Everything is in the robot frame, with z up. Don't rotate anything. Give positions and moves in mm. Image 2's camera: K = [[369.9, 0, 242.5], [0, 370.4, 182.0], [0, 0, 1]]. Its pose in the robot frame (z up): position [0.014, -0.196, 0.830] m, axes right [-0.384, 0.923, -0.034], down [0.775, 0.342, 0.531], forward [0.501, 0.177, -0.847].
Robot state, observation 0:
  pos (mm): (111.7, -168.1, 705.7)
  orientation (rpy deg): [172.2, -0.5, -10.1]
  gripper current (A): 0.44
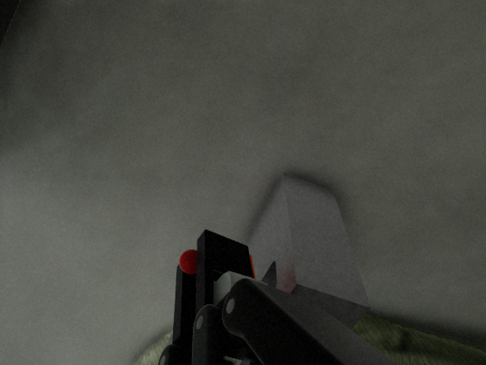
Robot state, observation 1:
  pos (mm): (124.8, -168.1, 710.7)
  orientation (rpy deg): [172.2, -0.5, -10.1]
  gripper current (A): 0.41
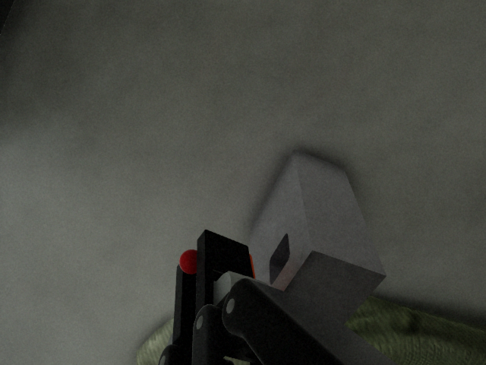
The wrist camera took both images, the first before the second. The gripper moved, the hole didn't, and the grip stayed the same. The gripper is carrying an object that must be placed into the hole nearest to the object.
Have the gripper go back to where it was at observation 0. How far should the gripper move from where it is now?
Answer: (-13.1, 0.0, -5.0)

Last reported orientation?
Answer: [172.2, -0.5, -10.1]
